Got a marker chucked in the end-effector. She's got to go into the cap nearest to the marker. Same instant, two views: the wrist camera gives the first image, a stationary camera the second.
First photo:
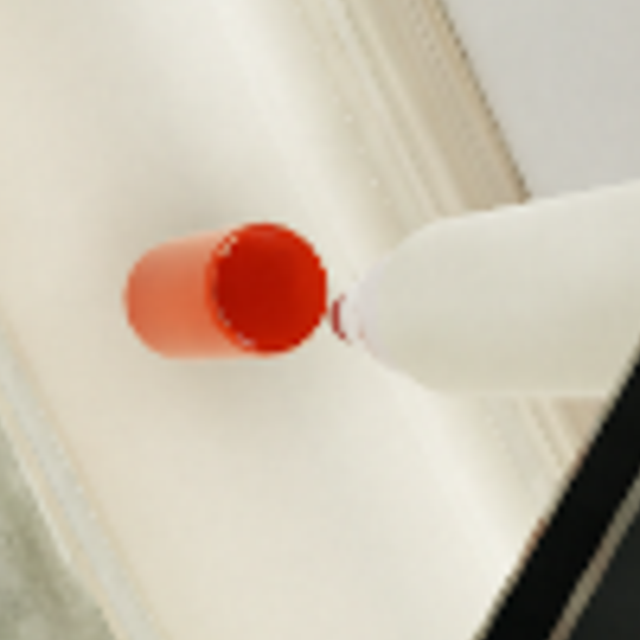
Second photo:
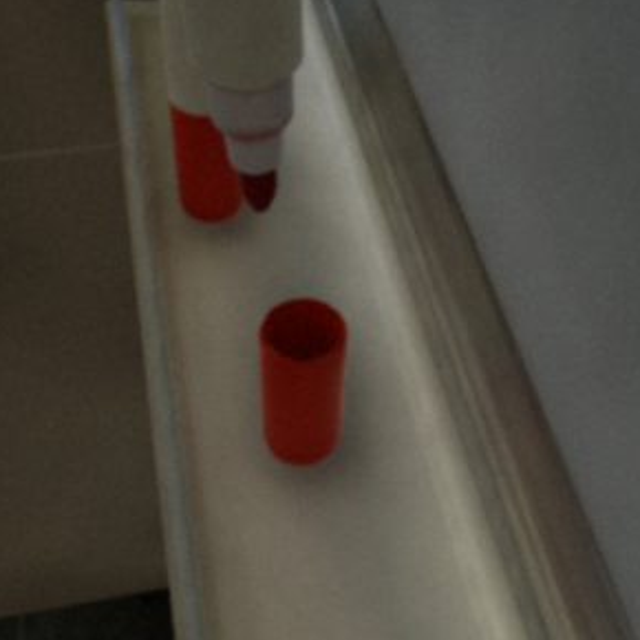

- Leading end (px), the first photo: (338, 318)
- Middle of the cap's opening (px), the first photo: (268, 288)
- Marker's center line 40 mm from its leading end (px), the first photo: (608, 293)
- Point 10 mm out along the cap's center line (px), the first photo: (315, 283)
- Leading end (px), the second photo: (261, 209)
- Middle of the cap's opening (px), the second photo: (303, 329)
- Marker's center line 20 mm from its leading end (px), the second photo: (247, 58)
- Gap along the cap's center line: 22.6 mm
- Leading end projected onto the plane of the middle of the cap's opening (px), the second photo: (269, 344)
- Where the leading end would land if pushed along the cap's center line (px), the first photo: (229, 327)
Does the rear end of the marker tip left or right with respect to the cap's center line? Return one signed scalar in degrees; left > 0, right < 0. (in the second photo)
1
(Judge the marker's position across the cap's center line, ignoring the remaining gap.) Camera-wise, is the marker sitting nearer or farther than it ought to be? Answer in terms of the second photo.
nearer
